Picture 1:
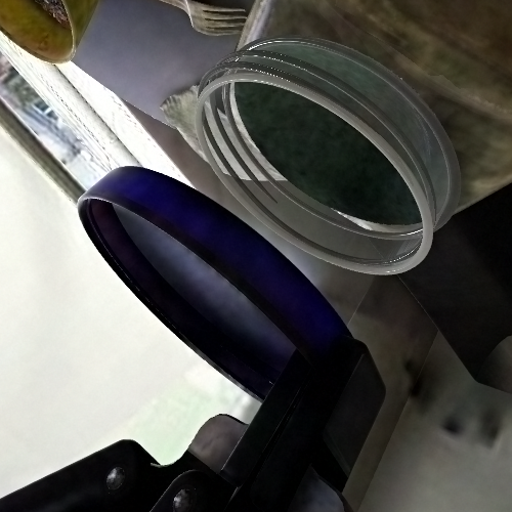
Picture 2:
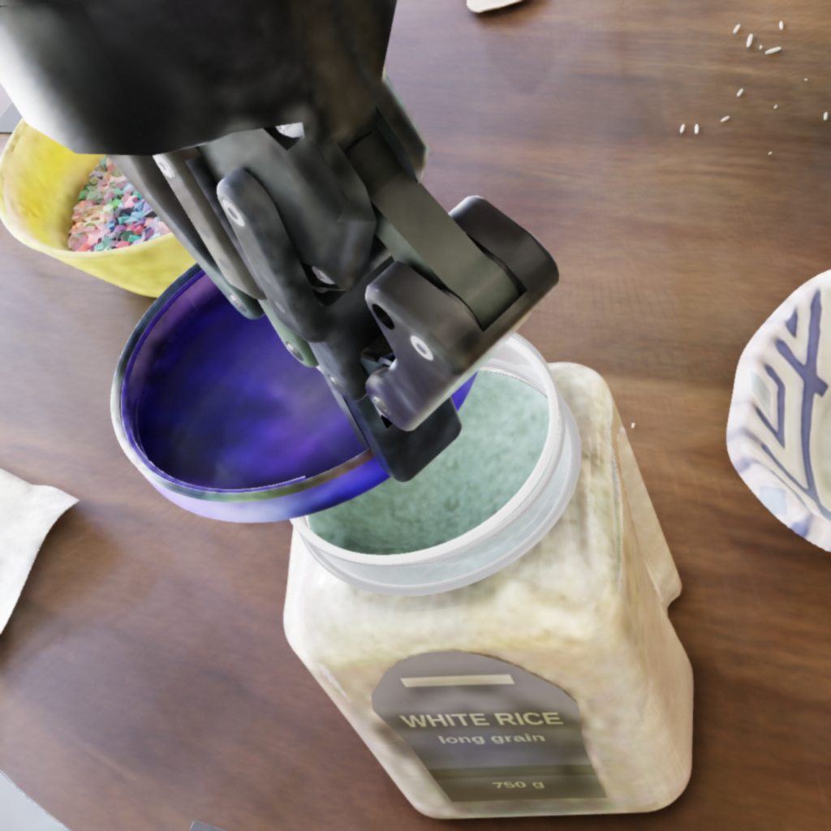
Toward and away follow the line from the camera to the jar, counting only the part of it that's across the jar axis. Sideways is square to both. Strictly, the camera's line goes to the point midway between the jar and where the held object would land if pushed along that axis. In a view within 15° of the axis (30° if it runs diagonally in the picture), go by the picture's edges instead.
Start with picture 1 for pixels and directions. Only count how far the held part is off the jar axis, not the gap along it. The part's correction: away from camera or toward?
Toward the camera.

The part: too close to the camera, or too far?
Too far
